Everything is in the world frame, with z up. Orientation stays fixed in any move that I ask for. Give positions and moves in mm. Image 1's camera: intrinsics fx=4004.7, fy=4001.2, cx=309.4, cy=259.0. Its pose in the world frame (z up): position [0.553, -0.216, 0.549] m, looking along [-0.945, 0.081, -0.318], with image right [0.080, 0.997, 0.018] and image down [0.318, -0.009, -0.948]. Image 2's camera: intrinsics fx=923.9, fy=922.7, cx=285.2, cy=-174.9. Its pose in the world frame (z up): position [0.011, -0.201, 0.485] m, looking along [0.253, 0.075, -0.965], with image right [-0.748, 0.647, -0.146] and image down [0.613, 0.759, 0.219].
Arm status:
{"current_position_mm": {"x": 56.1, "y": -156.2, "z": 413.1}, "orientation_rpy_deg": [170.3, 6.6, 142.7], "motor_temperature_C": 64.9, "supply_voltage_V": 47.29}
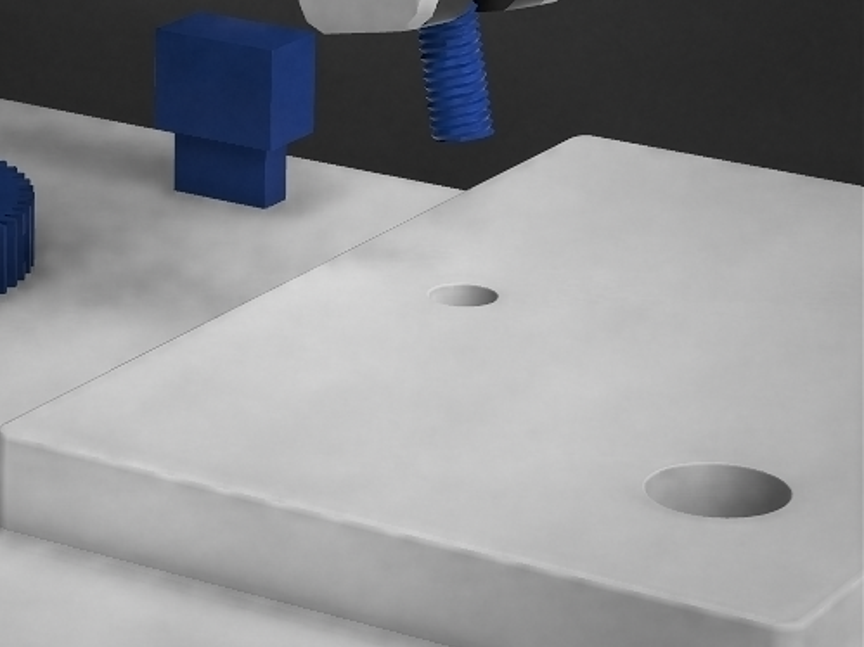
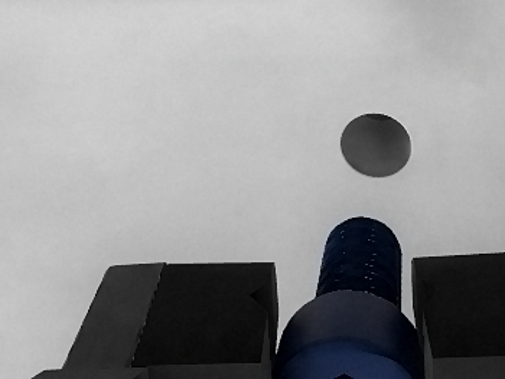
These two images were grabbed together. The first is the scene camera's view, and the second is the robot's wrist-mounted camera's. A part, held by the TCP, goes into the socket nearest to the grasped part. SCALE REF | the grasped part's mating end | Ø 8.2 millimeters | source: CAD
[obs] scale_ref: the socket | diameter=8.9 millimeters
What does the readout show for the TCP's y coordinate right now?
-156.2 mm

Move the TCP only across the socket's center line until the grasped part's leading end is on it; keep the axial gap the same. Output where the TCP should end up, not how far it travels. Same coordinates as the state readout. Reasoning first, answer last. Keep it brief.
Now at {"x": 56.1, "y": -156.2, "z": 413.1}
Move by {"x": 0.2, "y": 0.6, "z": 0.0}
x: 56.1 + 0.2 = 56.3
y: -156.2 + 0.6 = -155.6
z: 413.1 + 0.0 = 413.1
Answer: {"x": 56.3, "y": -155.6, "z": 413.1}

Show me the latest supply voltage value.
47.29 V
